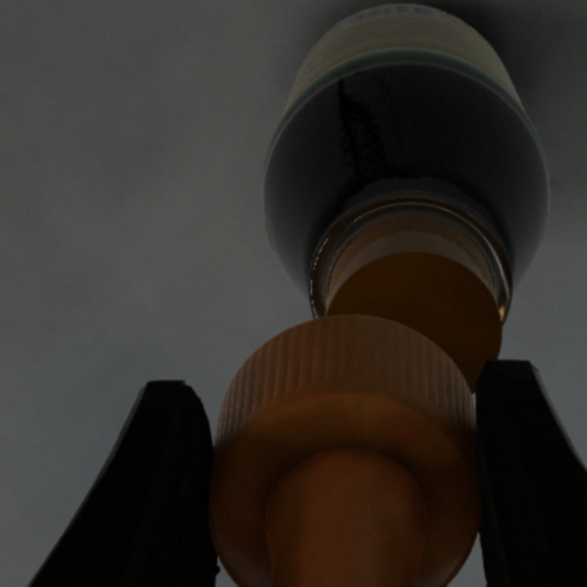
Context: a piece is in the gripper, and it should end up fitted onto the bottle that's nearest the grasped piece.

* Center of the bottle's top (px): [413, 335]
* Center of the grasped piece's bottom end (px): [349, 431]
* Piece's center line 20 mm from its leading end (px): [346, 517]
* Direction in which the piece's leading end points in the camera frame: [-0.12, -0.30, 0.95]
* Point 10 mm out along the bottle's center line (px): [414, 365]
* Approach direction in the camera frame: [-0.11, -0.30, 0.95]
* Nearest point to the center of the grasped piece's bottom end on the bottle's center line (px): [416, 410]
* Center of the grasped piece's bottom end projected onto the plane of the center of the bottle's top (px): [354, 354]

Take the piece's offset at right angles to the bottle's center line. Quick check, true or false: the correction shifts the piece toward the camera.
True

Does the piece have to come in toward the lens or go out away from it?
in

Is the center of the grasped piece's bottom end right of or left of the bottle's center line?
Left

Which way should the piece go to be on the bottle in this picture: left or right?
right
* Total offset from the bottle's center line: 0.009 m
